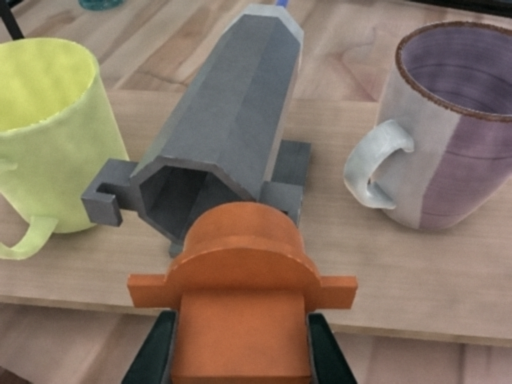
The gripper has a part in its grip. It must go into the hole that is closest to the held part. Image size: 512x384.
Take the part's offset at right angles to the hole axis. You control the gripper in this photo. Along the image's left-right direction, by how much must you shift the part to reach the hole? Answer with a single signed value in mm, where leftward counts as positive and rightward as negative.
+20.4 mm
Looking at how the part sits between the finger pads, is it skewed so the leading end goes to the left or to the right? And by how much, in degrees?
0 degrees
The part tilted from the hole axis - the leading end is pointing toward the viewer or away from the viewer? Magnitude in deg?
4 degrees away
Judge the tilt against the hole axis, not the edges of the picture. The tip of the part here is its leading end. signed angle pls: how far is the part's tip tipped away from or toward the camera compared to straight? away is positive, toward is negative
+4°
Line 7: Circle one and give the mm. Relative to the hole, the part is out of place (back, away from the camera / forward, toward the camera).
Forward, toward the camera, 11.6 mm
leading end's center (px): (244,240)
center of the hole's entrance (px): (193,209)
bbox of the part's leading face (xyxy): [189, 200, 299, 273]
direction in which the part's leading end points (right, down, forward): [0.00, -0.68, 0.74]
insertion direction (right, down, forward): [0.20, -0.68, 0.71]
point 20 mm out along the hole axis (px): (175,251)
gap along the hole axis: 14.8 mm
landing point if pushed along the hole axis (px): (253,208)
